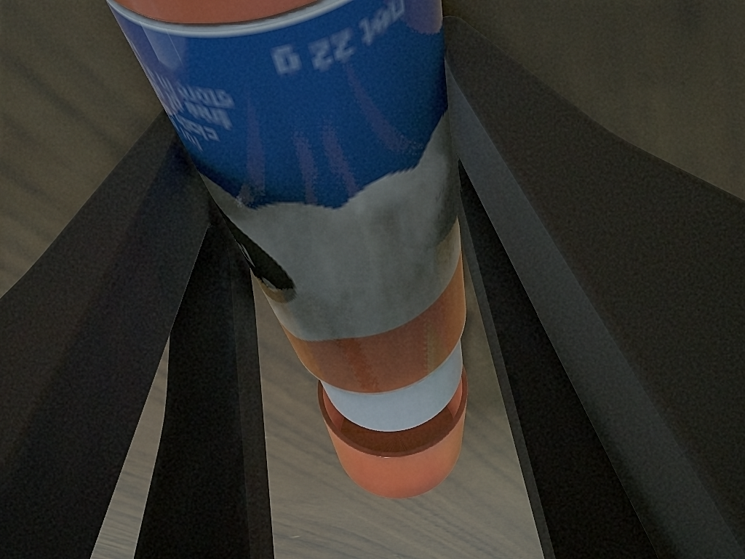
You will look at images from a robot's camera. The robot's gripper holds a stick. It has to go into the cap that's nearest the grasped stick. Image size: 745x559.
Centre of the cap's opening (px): x=392, y=384
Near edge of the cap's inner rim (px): x=400, y=452
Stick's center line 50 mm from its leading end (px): x=333, y=168
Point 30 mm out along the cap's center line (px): x=380, y=293
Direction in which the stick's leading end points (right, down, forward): [0.15, 0.54, 0.83]
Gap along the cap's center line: 0.75 cm
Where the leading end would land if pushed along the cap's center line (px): x=393, y=383
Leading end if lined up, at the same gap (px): x=389, y=365

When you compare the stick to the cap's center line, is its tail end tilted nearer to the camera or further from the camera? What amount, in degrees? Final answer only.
Nearer, 1 degree

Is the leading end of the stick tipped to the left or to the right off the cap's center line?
Right
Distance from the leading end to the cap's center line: 0.04 cm
